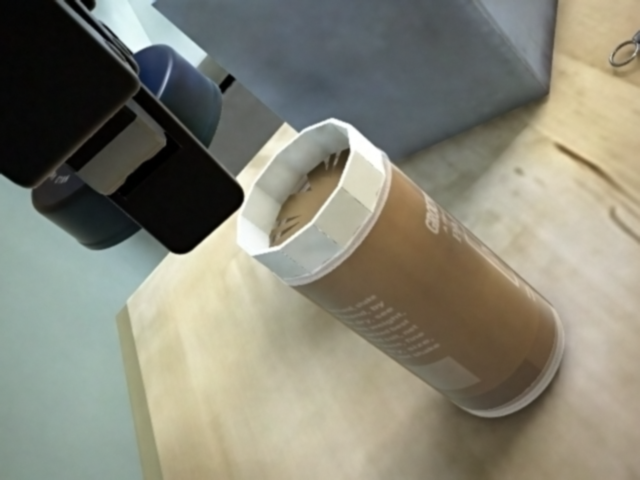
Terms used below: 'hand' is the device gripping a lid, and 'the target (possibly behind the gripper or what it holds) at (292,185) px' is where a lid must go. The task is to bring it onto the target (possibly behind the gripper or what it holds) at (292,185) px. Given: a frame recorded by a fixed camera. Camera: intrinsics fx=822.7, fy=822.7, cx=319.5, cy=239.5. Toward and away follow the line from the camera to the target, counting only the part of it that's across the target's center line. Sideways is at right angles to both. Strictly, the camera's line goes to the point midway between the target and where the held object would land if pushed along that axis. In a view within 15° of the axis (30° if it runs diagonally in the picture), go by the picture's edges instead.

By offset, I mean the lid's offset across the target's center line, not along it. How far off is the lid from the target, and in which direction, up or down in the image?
18.7 mm down
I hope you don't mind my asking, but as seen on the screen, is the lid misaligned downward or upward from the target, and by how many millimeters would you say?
Downward, 18.7 mm
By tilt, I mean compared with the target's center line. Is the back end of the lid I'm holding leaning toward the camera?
Yes.
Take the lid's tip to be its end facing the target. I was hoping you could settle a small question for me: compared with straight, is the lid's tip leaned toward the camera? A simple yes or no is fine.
No
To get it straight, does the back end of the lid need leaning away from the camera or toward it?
Away from the camera
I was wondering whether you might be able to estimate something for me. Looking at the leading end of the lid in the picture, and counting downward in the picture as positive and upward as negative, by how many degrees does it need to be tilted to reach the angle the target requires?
-2°
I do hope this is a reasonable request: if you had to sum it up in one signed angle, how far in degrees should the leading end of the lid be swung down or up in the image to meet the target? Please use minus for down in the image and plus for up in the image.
+2°
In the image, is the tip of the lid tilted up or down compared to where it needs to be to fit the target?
down
